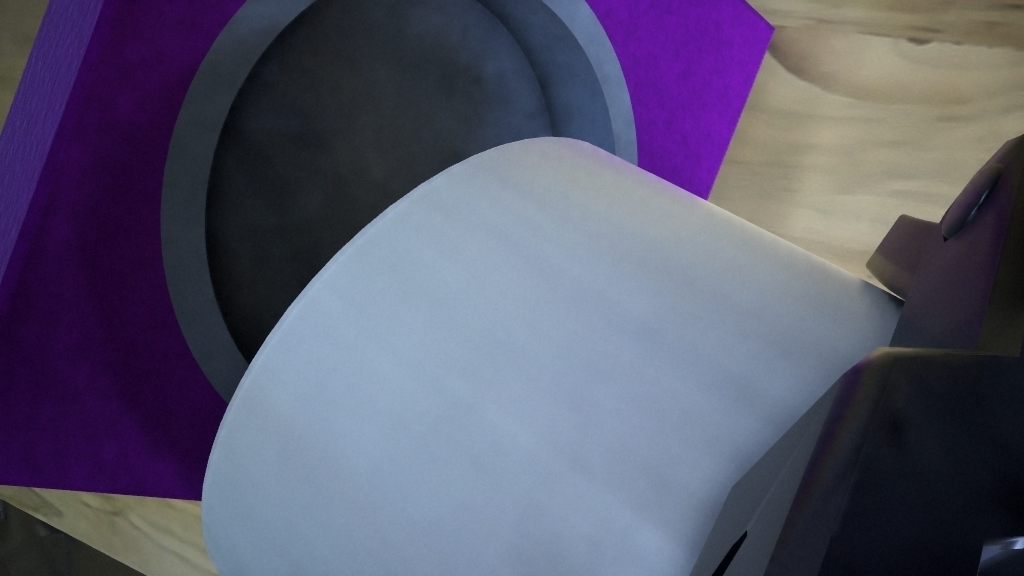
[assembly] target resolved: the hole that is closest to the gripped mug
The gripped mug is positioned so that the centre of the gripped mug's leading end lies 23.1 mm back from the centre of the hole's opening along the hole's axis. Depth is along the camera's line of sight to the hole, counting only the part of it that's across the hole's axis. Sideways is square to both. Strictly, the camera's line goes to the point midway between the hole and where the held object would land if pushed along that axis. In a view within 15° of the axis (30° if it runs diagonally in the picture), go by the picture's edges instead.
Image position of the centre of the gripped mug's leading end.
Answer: (445, 375)
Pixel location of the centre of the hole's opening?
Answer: (445, 216)
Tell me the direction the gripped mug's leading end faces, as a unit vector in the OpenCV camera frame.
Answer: [-0.70, -0.54, 0.46]
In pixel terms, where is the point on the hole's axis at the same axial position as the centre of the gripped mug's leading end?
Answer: (540, 250)
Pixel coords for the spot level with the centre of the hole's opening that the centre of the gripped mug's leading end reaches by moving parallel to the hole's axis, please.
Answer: (361, 321)
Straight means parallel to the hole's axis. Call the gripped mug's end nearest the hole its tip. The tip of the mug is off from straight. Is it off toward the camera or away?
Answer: toward
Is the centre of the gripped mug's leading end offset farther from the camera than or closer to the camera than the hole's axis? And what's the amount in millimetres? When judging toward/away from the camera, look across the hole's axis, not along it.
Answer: 5.3 mm closer
